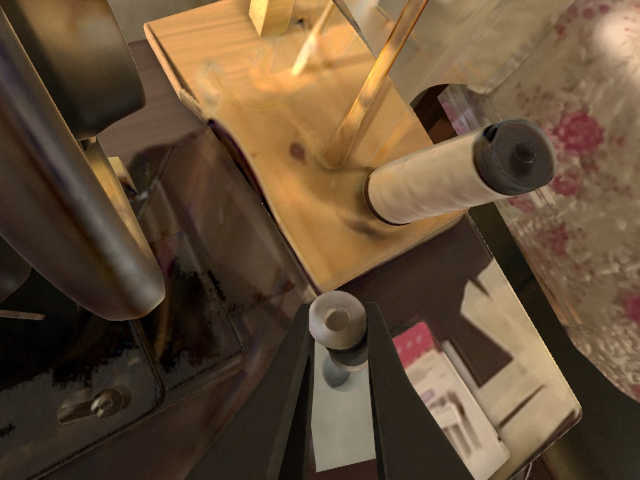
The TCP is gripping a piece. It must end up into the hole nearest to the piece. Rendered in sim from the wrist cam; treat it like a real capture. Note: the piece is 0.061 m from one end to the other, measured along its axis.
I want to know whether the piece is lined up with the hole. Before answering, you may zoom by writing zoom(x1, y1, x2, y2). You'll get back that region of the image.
zoom(200, 160, 520, 480)
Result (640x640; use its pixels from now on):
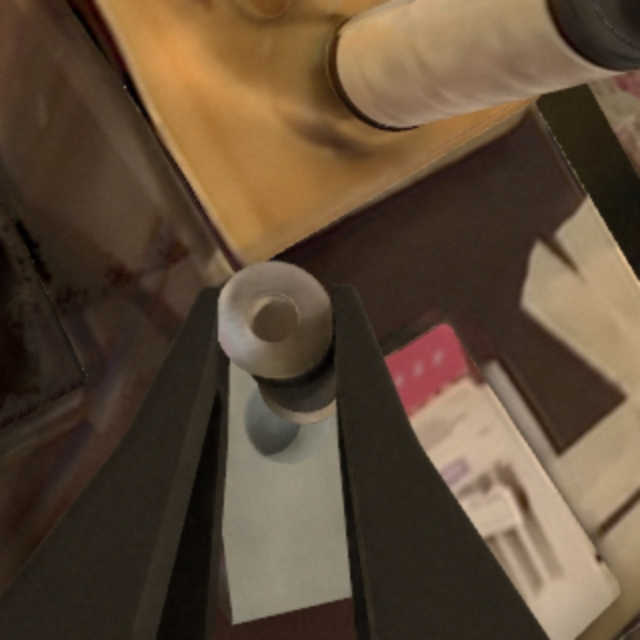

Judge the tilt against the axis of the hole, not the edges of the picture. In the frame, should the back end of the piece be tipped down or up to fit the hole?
down

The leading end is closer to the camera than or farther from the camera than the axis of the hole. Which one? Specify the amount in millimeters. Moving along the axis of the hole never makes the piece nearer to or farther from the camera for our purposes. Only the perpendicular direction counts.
closer, 6.8 mm

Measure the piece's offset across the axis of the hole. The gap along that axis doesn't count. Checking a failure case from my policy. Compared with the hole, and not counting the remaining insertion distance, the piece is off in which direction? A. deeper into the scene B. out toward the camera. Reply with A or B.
B

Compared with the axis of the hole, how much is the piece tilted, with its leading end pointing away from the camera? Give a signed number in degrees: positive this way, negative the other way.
23

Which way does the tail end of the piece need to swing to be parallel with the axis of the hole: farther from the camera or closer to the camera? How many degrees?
farther, 23°
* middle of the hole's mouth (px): (288, 417)
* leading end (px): (304, 378)
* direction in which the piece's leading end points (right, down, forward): [0.16, 0.40, 0.90]
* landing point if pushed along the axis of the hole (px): (263, 380)
